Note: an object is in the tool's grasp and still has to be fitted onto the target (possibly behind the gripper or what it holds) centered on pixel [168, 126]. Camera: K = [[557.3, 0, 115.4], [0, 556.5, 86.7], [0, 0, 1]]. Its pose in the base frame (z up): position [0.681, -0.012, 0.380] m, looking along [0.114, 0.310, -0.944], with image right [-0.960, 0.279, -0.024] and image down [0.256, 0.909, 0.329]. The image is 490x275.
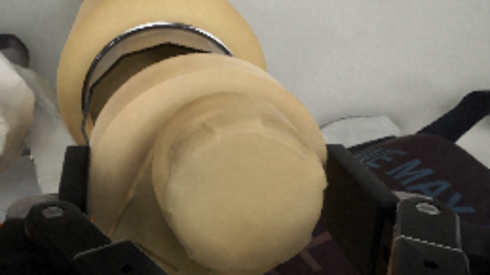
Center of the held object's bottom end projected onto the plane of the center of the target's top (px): x=188, y=126
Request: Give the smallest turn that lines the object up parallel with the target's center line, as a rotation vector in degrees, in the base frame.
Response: [-1, 4, 0]
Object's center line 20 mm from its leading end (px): x=209, y=188
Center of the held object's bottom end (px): x=196, y=158
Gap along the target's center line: 26 mm
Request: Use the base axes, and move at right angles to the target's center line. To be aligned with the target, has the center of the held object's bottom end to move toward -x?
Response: No
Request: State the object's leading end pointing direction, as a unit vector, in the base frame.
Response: [0.08, 0.01, -1.00]
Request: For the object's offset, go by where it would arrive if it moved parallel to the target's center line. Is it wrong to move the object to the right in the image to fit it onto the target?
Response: Yes
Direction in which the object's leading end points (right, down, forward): [-0.05, -0.29, 0.95]
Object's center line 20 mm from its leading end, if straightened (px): x=204, y=190
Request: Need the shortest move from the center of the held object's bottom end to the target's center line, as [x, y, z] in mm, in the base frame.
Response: [7.0, -1.9, 0.0]
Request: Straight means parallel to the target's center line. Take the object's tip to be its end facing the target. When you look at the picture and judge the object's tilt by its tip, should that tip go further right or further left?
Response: The tip should go further right.
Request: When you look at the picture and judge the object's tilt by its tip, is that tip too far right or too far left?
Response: The tip is too far left.
